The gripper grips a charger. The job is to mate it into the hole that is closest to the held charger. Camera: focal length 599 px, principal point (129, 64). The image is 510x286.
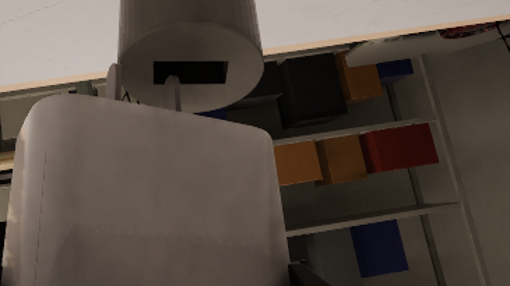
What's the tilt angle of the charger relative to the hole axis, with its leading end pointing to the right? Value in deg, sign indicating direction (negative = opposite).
-1
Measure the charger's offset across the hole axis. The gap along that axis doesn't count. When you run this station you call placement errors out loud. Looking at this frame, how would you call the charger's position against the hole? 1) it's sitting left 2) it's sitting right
1
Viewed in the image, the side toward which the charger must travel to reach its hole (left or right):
Right
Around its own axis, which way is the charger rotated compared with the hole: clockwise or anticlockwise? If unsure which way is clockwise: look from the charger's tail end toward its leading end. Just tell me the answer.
Clockwise
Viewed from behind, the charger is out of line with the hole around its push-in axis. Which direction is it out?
Clockwise
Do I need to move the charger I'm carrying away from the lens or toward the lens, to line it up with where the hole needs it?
I need to move it away from the lens.
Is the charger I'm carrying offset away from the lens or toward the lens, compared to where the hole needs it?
It's offset toward the lens.
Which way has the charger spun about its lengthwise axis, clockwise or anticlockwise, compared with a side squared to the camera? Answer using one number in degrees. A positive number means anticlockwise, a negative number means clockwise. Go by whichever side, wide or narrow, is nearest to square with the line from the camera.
-22
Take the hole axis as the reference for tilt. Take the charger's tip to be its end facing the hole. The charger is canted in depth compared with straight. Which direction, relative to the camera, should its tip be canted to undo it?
Away from the camera
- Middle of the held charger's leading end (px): (142, 71)
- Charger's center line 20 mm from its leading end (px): (143, 157)
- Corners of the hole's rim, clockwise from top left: (153, 61), (228, 61), (225, 84), (153, 84)
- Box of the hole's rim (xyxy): [153, 61, 228, 84]
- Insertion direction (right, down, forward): [0.02, -0.78, 0.62]
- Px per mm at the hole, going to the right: 4.4
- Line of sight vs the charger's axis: 57 deg
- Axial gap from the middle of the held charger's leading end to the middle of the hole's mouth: 4.6 mm
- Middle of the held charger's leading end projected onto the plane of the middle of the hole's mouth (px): (142, 54)
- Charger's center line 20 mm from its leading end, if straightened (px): (141, 153)
